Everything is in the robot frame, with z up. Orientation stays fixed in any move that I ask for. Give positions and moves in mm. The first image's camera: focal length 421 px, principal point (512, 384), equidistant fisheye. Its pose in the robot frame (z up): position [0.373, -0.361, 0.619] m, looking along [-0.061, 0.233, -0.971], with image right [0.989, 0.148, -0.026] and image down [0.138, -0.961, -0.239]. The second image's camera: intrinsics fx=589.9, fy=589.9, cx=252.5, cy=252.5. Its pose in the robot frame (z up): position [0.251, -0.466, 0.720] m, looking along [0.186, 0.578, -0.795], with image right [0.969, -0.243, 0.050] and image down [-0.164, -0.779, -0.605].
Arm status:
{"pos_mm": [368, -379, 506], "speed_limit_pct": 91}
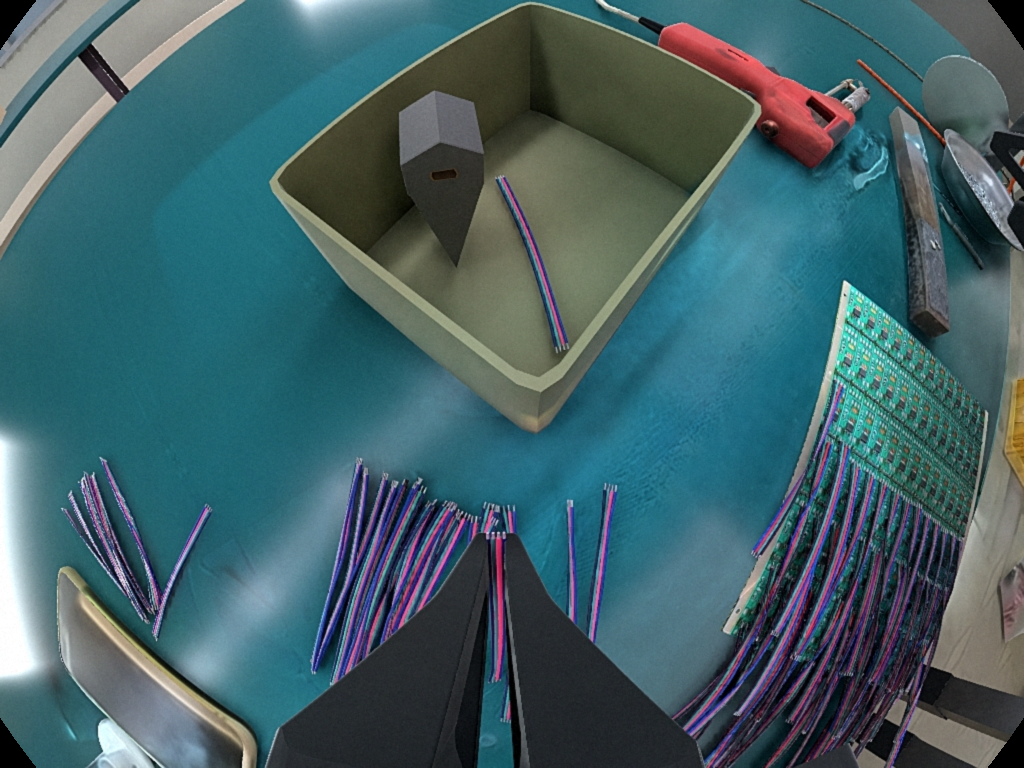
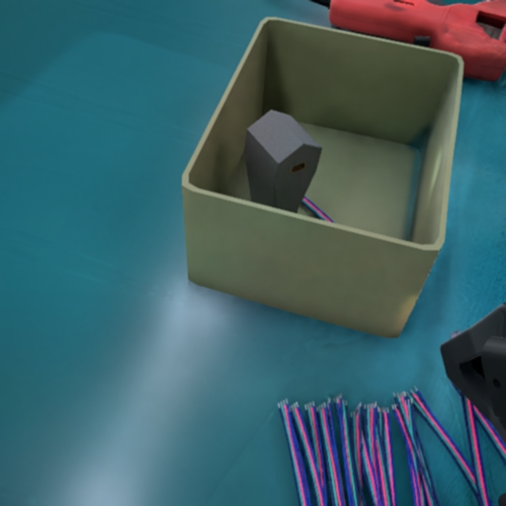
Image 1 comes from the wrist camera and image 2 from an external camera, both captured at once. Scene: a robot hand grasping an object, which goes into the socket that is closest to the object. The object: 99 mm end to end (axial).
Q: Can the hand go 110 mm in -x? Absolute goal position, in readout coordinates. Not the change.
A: [258, -379, 506]
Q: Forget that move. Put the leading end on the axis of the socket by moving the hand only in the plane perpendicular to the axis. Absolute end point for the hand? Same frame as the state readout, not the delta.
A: [368, -379, 503]
